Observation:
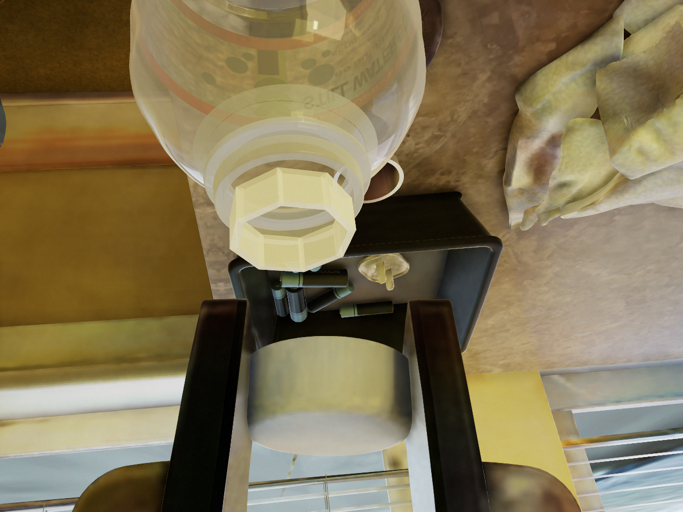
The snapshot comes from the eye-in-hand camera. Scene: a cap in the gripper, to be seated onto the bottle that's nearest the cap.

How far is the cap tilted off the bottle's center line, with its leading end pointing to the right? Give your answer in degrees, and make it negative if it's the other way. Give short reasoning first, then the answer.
Leading end at (327, 370)
10 mm back along its center line: (327, 430)
If it were straight, that would be at (333, 429)
The difference has a component of 6.0 px to the left
At about 6.32 px/mm, that's 6.0 / 6.32 = 0.9 mm
Its back end leans asin(0.9 / 10) = 5° that way, so its leading end points to the right
So: 5

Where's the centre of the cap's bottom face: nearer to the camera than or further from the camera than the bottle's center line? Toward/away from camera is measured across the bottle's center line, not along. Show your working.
Leading end at (327, 370), bottle at (292, 239)
Gap along the axis ≈ 23.4 mm
Pushed straight on, it lands at (317, 253)
Its miss has a component of 16.3 px further from the camera
Scale that way ≈ 3.04 px/mm
Offset = 16.3 / 3.04 = 5.4 mm
So: Further

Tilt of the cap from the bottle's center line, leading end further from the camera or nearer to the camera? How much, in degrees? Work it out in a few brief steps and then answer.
Leading end at (327, 370)
10 mm back along its center line: (327, 430)
If it were straight, that would be at (333, 429)
The difference has a component of 0.2 px further from the camera
At about 1.97 px/mm, that's 0.2 / 1.97 = 0.1 mm
Its back end leans asin(0.1 / 10) = 1° that way, so its leading end points nearer to the camera
So: Nearer, 1°

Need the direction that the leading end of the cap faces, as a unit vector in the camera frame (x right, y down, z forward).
[0.00, -0.84, 0.54]
